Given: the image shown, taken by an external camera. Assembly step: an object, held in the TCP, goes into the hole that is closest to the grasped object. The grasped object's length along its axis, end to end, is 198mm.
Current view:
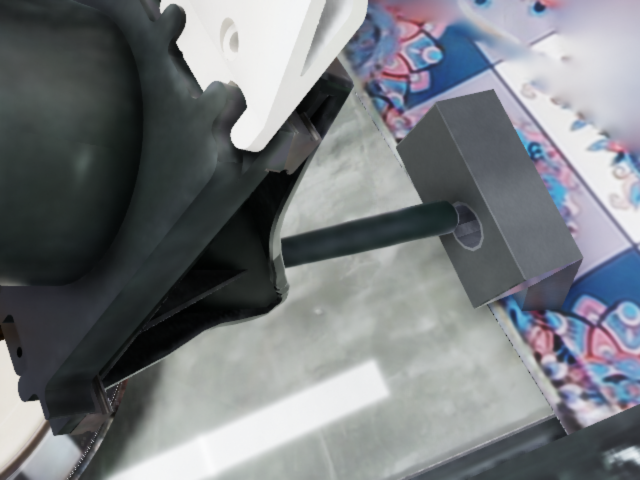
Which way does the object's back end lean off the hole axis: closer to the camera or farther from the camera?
closer
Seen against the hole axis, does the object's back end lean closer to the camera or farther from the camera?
closer
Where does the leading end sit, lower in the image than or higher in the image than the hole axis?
higher
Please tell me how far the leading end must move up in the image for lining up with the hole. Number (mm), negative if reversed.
-5.6
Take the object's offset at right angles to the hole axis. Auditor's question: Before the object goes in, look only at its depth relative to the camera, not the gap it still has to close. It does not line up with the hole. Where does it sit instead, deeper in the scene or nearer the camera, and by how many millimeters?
Deeper in the scene, 3.3 mm
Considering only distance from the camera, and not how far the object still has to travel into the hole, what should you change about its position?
Move it closer to the camera
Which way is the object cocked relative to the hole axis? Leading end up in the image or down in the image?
down
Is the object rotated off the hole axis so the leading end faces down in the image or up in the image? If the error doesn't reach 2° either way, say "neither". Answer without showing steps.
down
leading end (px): [451, 214]
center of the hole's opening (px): [465, 226]
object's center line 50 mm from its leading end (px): [346, 238]
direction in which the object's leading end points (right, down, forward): [0.81, -0.18, 0.56]
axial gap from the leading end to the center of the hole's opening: 1.9 mm
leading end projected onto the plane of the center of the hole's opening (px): [455, 213]
